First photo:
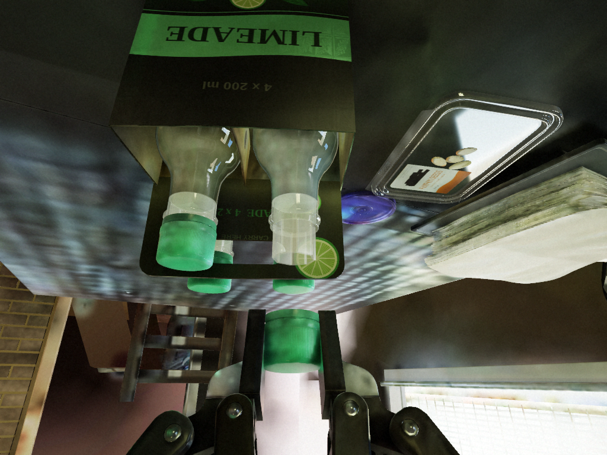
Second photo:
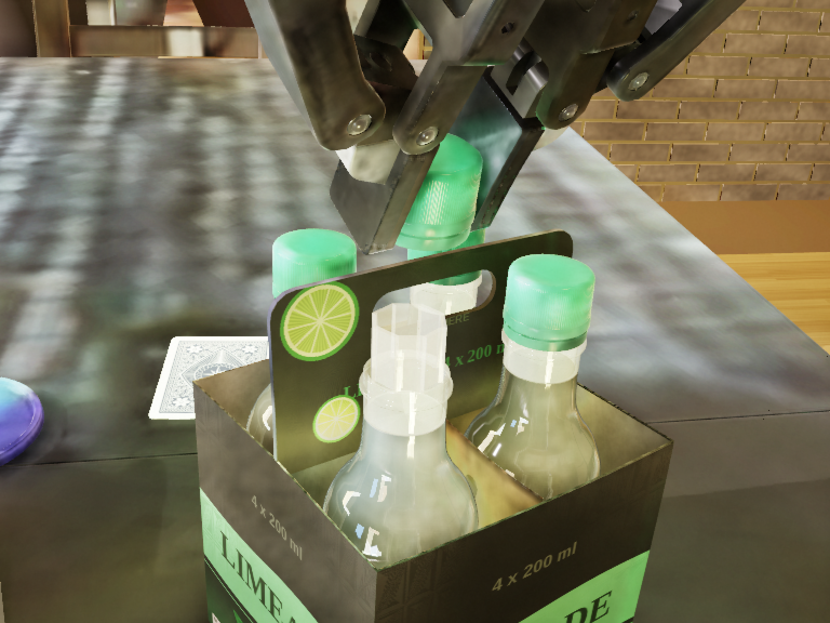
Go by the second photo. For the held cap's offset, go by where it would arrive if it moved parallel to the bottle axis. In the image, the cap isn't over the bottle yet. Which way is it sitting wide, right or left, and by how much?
Right, 1.6 mm
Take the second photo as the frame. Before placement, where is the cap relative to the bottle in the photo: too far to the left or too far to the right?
It's too far to the right.
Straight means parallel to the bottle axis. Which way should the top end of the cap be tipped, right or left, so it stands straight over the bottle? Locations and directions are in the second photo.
It should be tipped left.
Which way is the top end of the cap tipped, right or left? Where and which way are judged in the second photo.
It's tipped right.
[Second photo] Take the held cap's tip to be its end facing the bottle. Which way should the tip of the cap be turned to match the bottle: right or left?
Right
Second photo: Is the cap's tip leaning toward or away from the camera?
It's leaning away from the camera.
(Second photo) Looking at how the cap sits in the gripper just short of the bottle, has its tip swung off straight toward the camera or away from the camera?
Its tip has swung 8° away from the camera.
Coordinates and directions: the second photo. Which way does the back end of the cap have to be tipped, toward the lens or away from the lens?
Away from the lens
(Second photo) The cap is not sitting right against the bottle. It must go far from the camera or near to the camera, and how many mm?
Far from the camera, by 1.3 mm.
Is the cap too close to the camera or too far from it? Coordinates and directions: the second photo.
Too close
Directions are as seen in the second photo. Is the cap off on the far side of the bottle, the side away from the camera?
No
